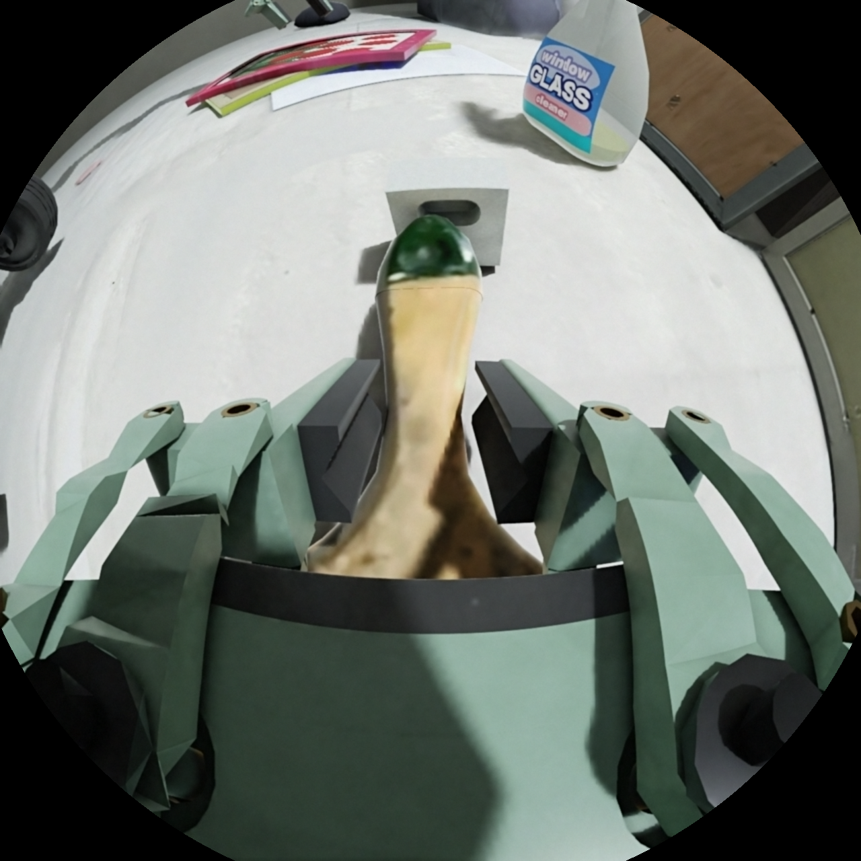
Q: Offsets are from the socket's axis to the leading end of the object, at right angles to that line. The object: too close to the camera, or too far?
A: Too far
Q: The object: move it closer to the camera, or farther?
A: Closer
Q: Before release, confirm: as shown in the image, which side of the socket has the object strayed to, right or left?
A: Left
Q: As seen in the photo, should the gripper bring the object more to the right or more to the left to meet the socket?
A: It should bring it more to the right.
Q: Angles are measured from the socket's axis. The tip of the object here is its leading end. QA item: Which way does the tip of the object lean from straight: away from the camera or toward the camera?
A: The tip leans 3.1° toward the camera.
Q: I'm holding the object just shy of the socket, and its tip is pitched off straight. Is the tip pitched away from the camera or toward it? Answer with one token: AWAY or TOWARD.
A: TOWARD
